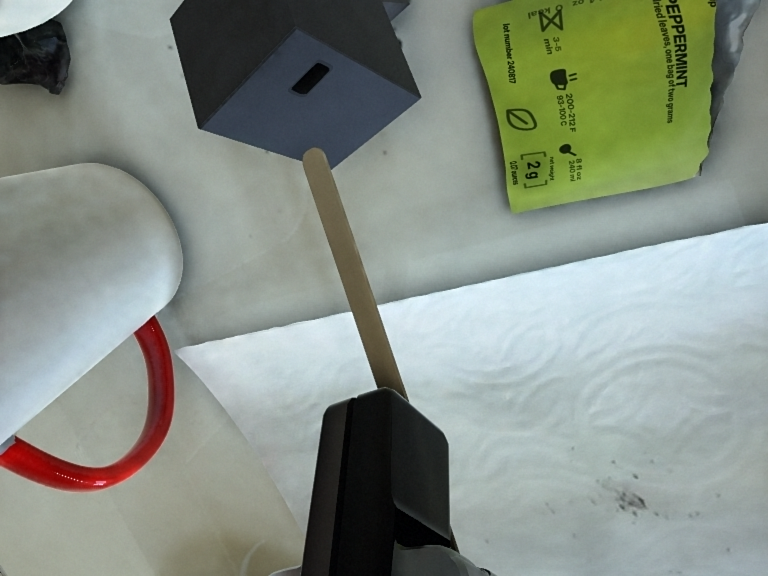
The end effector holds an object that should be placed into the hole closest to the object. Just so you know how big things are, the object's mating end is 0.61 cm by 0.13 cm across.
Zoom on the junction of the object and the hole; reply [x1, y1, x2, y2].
[140, 0, 490, 350]
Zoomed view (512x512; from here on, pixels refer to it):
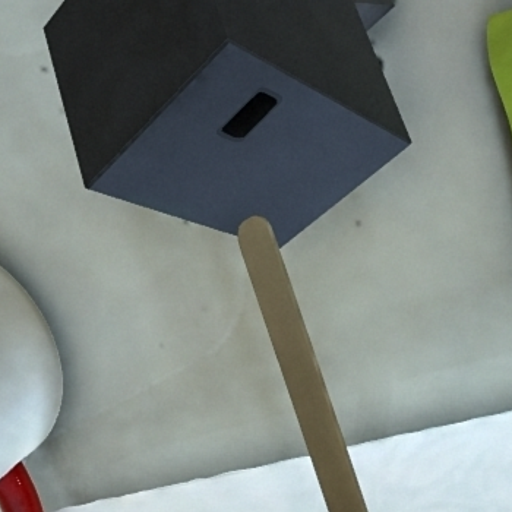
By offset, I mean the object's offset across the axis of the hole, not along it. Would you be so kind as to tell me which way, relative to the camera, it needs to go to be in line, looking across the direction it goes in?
Away from the camera
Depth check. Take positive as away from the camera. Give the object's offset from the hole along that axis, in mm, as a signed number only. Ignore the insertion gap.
-2
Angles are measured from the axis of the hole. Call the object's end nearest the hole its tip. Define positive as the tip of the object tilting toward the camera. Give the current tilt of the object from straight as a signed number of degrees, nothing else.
11
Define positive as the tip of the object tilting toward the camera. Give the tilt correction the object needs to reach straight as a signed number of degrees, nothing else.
-11
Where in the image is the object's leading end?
(249, 219)
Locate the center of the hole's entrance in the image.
(250, 116)
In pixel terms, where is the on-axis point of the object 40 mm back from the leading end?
(338, 487)
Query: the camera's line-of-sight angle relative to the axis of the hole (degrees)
51°
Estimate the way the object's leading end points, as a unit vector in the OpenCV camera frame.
[-0.32, -0.94, 0.12]
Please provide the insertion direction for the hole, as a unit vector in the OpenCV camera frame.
[-0.31, -0.90, 0.30]
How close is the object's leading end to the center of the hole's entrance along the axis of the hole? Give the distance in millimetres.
18 mm
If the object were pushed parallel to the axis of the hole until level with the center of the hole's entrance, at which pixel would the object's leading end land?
(216, 118)
